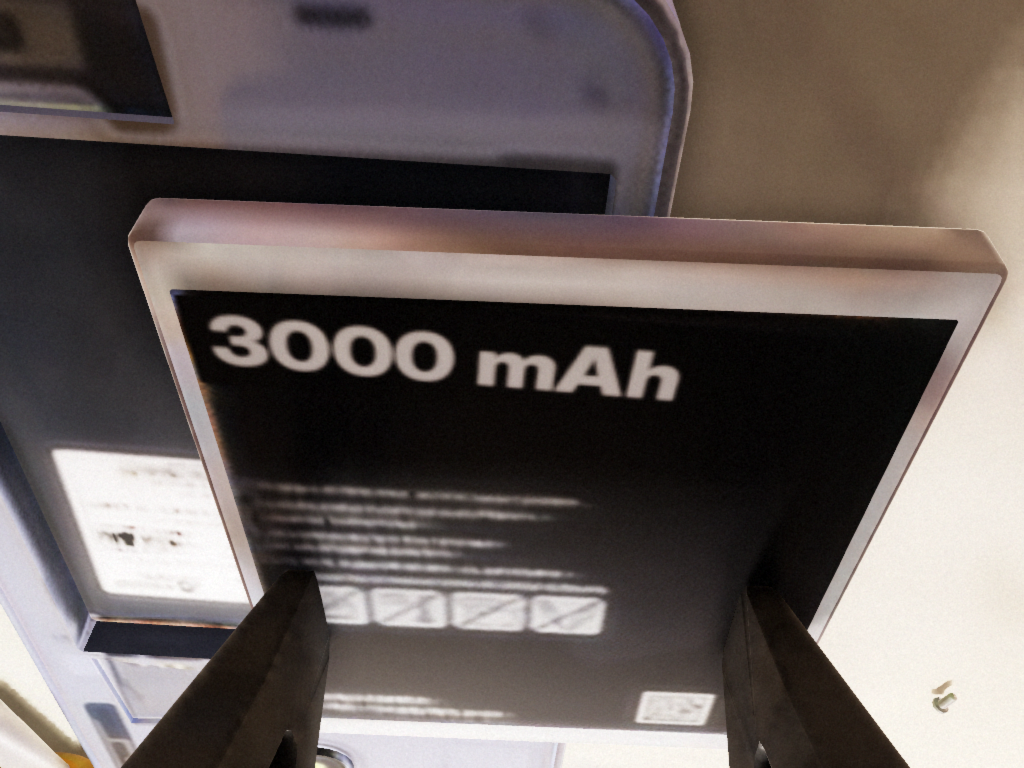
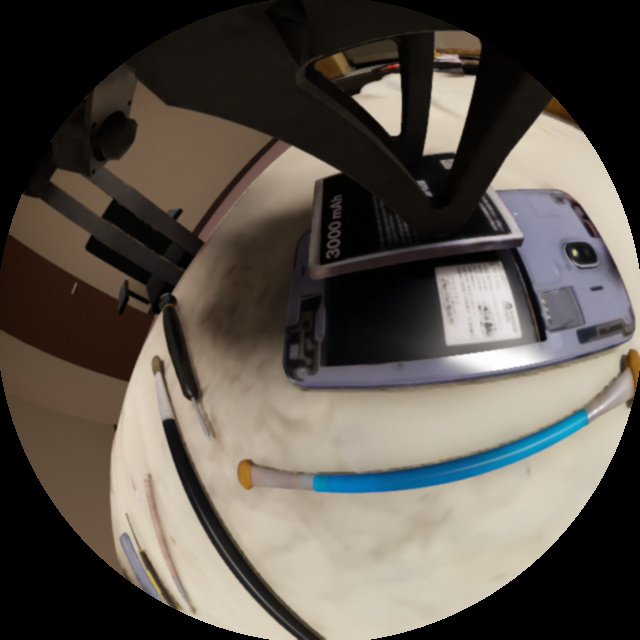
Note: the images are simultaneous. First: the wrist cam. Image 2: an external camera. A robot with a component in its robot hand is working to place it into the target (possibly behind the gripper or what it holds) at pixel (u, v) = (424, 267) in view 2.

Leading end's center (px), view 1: (541, 532)
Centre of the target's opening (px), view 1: (277, 475)
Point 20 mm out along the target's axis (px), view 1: (228, 632)
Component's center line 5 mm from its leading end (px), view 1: (541, 572)
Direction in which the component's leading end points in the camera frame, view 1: [0.03, -0.70, 0.72]
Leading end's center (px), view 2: (403, 202)
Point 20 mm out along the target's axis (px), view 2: (419, 229)
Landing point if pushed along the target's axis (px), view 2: (406, 214)
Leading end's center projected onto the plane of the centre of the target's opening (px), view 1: (542, 482)
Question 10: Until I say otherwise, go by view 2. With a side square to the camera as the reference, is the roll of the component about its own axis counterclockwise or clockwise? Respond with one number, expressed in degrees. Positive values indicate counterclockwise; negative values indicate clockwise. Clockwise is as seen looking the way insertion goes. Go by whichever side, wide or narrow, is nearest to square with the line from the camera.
+6
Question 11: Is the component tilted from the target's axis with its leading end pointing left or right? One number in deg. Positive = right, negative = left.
-3
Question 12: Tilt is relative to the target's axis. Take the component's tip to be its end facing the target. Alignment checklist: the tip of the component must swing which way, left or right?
right
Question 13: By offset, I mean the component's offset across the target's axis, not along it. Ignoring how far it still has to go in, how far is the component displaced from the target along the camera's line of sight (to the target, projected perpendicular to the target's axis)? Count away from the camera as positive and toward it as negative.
+29.3 mm
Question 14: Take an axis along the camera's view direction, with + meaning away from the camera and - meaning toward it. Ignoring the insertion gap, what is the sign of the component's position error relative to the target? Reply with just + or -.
+
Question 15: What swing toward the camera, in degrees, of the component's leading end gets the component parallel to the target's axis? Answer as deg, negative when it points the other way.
0
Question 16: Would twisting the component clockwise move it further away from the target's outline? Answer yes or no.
No
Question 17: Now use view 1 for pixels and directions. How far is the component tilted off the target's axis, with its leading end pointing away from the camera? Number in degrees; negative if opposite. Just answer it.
-3
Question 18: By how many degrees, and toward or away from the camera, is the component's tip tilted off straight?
3 degrees, toward the camera.
